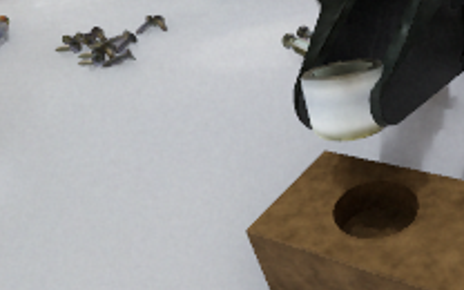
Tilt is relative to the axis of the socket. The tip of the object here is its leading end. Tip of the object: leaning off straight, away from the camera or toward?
Toward
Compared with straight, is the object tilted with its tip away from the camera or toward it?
It's tilted with its tip toward the camera.
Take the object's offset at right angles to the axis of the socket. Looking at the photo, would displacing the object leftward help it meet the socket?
No
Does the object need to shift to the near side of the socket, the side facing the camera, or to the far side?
near
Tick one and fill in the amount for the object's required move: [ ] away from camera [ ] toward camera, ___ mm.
Toward camera, 9.7 mm
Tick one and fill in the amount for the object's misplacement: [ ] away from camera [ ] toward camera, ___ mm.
Away from camera, 9.7 mm
